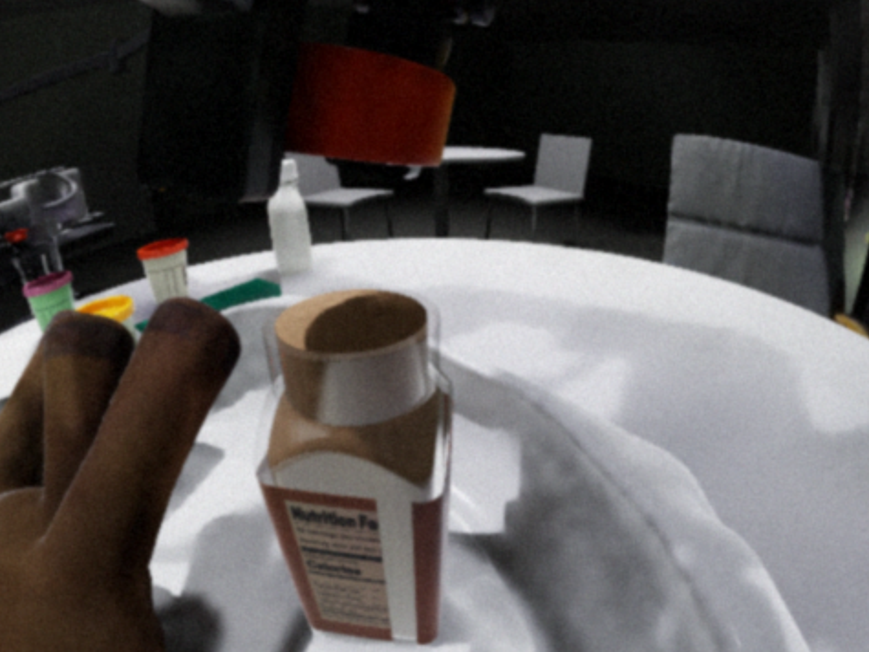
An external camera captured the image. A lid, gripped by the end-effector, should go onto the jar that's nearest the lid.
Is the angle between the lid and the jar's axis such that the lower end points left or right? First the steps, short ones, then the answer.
Lower end at (317, 144)
10 mm back along its center line: (326, 89)
If it were straight, that would be at (314, 89)
The difference has a component of 12.2 px right
At about 5.78 px/mm, that's 12.2 / 5.78 = 2.1 mm
Its upper end leans asin(2.1 / 10) = 12° that way, so its lower end points left
Answer: left
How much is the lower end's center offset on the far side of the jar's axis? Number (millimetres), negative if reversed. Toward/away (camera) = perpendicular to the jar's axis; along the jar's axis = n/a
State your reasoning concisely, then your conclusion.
Lower end at (317, 144), jar at (350, 315)
Gap along the axis ≈ 35.8 mm
Pushed straight on, it lands at (334, 328)
Its miss has a component of 11.6 px closer to the camera
Scale that way ≈ 1.99 px/mm
Offset = 11.6 / 1.99 = 5.8 mm
Answer: -5.8
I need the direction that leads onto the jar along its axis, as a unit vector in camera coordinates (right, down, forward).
[0.03, 0.90, 0.44]
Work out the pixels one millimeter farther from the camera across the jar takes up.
1.9
